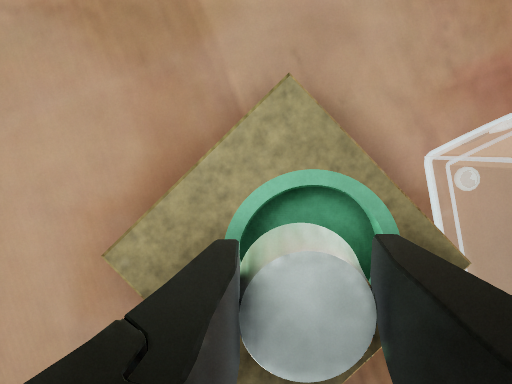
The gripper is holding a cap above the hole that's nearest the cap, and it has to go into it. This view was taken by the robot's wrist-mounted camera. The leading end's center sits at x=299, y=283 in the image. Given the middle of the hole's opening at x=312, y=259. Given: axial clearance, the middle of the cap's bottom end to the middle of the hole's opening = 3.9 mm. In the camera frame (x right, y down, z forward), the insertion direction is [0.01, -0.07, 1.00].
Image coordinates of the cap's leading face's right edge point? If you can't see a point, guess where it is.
x=361, y=283
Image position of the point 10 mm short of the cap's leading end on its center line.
x=303, y=301
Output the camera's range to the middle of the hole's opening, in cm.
11.7 cm
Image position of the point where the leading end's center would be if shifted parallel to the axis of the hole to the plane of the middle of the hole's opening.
x=298, y=278
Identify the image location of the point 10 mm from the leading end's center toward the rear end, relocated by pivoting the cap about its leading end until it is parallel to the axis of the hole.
x=303, y=295
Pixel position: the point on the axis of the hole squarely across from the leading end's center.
x=314, y=263
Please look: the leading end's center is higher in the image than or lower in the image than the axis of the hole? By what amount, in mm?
3.7 mm lower
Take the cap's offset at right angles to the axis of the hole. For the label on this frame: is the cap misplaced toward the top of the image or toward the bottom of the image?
Bottom
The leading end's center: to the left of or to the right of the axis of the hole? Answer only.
left
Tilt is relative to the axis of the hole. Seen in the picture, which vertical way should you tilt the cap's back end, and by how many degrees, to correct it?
Up, 5°
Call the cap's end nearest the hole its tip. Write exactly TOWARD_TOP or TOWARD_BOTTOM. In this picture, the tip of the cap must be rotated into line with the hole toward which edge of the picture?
TOWARD_BOTTOM
